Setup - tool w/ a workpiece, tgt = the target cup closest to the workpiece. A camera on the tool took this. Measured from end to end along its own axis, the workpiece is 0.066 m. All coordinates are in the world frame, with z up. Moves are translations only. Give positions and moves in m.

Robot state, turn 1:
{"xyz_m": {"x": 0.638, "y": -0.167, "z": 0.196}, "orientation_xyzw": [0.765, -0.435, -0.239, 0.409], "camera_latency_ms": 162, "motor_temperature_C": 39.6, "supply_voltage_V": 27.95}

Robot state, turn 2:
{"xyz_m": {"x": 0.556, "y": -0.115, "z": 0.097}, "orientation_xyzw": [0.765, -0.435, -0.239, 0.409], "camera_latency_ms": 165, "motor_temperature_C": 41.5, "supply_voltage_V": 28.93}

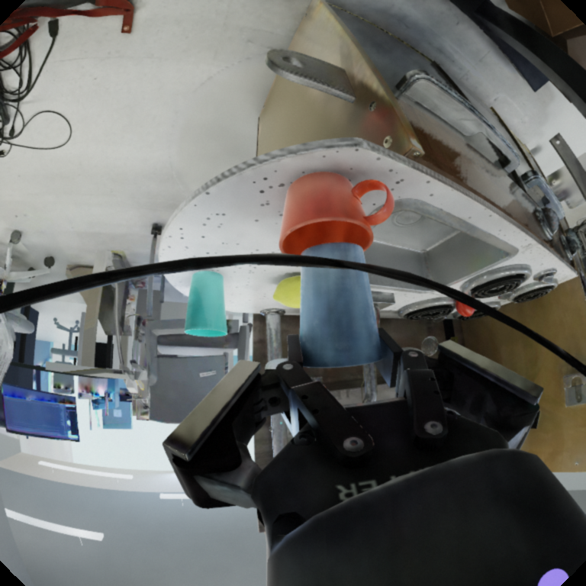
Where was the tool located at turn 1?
{"x": 0.638, "y": -0.167, "z": 0.196}
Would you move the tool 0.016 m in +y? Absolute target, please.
{"x": 0.556, "y": -0.099, "z": 0.097}
